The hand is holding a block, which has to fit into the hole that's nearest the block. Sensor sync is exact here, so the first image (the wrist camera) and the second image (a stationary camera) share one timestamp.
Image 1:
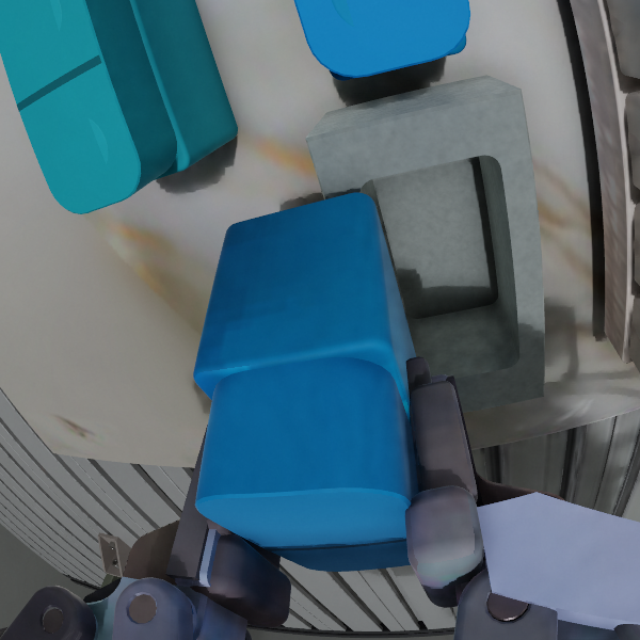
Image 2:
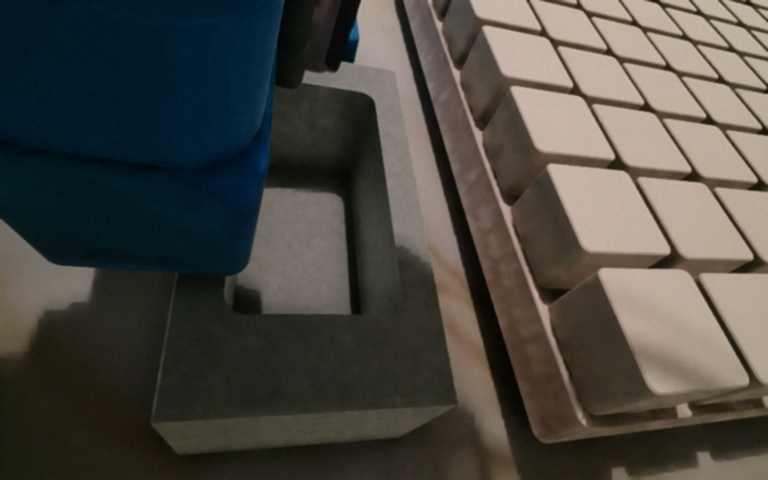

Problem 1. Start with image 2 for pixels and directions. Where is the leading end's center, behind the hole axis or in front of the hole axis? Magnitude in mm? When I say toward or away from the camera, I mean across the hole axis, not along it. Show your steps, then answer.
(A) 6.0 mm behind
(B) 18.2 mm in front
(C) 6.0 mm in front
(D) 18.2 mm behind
Image 2: leading end at [175, 113], hole at [315, 178]
Image 1: leading end at [336, 311], hole at [451, 287]
Let g be the gap along the axis, d the offset away from image 2's camera, and s the offset to the right in image 2
s ≈ -28.4 mm
In image 2 it looks 6.2 mm out along the axis: 0.66 g + 0.73 d + 0.16 s = 6.2
In image 1 it looks 0.4 mm out along the axis: 0.54 g - 0.84 d - 0.01 s = 0.4
Solving: g = 9.6 mm, d = 6.0 mm
So: A
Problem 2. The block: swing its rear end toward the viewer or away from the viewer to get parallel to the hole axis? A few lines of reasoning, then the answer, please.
If it were straight, the block would be seen about 48° from end-on
It's seen about 34° from end-on
Its rear end leans 48 - 34 = 14° toward the viewer, so its leading end points away from the viewer
So: Away
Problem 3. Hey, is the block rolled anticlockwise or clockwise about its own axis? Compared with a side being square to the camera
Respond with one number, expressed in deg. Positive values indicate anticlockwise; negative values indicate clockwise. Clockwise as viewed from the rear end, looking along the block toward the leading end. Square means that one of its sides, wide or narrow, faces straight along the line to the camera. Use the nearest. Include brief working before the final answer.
Across its leading end, its midline runs from [77, 95] to [260, 128]
Square to the camera, that would run from [75, 113] to [259, 113]
So it's rolled about 13° clockwise
So: -13
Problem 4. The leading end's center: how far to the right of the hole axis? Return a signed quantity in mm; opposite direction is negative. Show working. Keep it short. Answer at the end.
Leading end at [175, 113], hole at [315, 178]
Gap along the axis ≈ 9.5 mm
Pushed straight in, it lands at [180, 147]
Its miss has a component of 135.3 px to the left
Scale that way ≈ 4.76 px/mm
Offset = 135.3 / 4.76 = 28.4 mm
So: -28.4
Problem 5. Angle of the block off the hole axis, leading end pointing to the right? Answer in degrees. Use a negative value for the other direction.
-4
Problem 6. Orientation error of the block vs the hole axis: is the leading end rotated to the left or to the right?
Left
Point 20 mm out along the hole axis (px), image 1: [460, 334]
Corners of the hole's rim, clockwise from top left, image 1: [355, 183], [498, 151], [520, 365], [410, 385]
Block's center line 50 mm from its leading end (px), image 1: [341, 512]
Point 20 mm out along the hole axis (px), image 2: [329, 110]
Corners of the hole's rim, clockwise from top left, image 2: [245, 73], [373, 94], [405, 314], [221, 313]
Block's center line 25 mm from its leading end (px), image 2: [162, 13]
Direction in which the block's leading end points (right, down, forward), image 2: [-0.35, 0.32, 0.88]
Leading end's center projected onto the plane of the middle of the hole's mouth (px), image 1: [340, 291]
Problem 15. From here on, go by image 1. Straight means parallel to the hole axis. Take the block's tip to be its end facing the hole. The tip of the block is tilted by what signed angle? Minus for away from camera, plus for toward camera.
+12°
